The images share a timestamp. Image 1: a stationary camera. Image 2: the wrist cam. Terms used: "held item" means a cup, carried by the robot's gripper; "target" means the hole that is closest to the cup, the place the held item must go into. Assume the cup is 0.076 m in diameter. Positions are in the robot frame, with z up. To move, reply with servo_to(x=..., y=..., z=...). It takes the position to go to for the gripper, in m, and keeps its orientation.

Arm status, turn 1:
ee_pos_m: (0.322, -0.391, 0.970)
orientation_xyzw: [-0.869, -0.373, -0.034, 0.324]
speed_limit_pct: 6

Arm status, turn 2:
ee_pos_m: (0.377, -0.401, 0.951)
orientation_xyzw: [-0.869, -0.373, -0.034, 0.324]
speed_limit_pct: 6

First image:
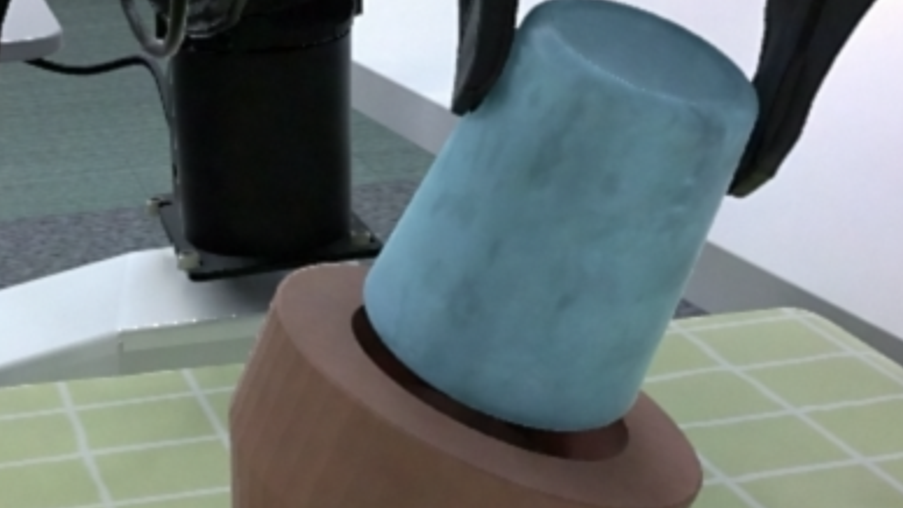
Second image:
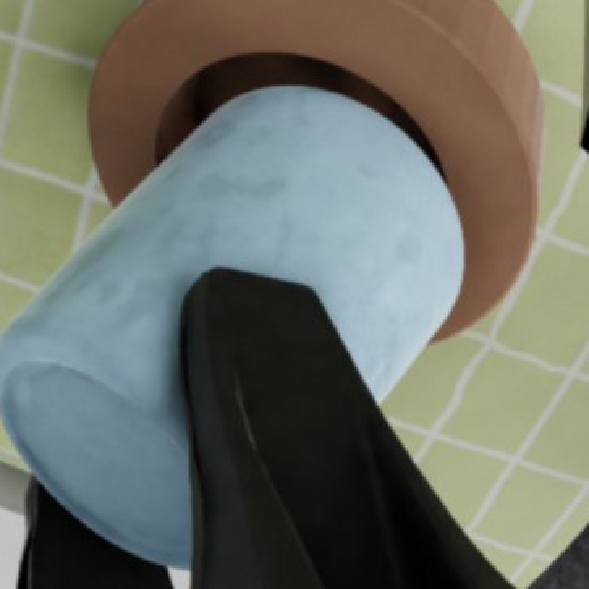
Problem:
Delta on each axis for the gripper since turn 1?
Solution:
(0.055, -0.010, -0.019)
